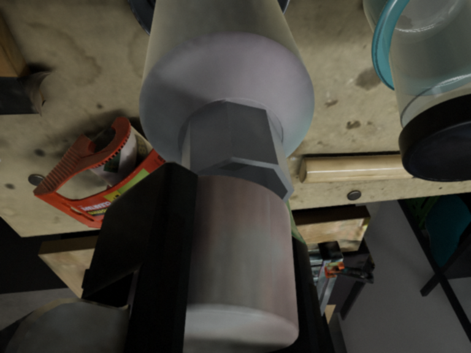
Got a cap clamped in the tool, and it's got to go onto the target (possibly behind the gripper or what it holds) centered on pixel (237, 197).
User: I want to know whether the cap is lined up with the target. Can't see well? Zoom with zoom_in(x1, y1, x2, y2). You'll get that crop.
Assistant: zoom_in(50, 70, 320, 340)
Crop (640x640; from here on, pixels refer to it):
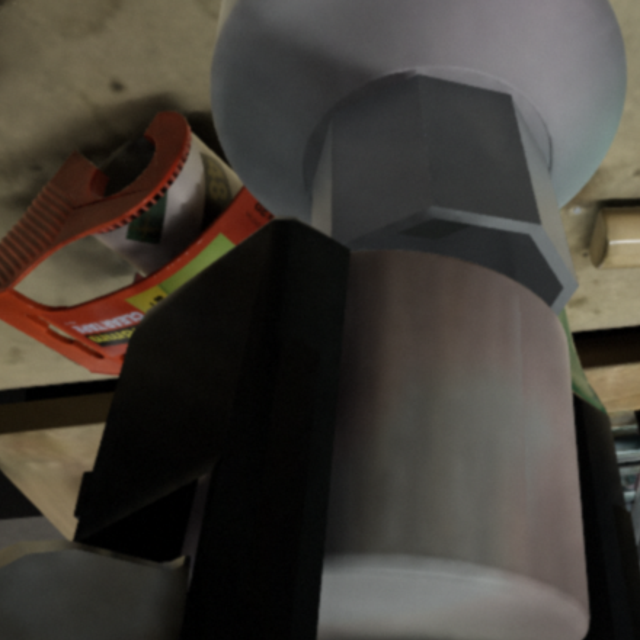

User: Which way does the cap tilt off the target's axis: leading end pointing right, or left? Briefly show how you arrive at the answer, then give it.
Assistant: Leading end at (400, 352)
20 mm back along its center line: (384, 561)
If it were straight, that would be at (414, 556)
The difference has a component of 30.9 px left
At about 12.34 px/mm, that's 30.9 / 12.34 = 2.5 mm
Its tail end leans asin(2.5 / 20) = 7° that way, so its leading end points right
Answer: right

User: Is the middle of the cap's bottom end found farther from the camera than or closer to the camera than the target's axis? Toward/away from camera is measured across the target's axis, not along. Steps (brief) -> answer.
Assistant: Leading end at (400, 352), target at (444, 302)
Gap along the axis ≈ 4.4 mm
Pushed straight on, it lands at (398, 315)
Its miss has a component of 9.2 px farther from the camera
Scale that way ≈ 6.06 px/mm
Offset = 9.2 / 6.06 = 1.5 mm
Answer: farther

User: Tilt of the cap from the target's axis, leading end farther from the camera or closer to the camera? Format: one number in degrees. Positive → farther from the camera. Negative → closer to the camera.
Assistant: -2
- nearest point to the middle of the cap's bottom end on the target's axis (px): (448, 338)
